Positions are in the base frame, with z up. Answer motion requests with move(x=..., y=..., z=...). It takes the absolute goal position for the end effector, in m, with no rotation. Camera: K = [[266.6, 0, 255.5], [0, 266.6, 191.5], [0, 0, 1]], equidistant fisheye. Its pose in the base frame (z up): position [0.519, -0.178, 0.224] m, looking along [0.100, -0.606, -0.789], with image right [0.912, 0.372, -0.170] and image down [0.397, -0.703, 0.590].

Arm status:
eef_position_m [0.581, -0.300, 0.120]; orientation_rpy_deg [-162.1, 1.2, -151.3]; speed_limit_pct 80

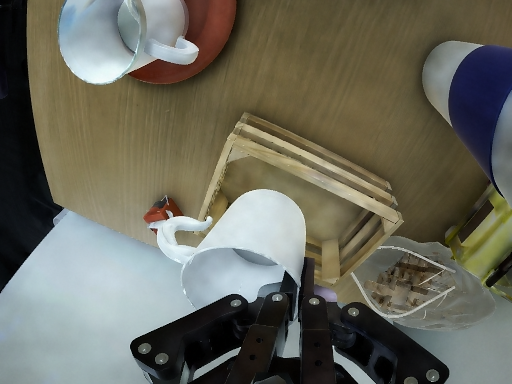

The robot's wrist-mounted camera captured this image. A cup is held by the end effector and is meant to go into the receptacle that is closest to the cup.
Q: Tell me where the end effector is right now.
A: [0.581, -0.300, 0.120]
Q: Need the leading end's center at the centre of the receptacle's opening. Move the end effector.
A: move(x=0.606, y=-0.300, z=0.112)
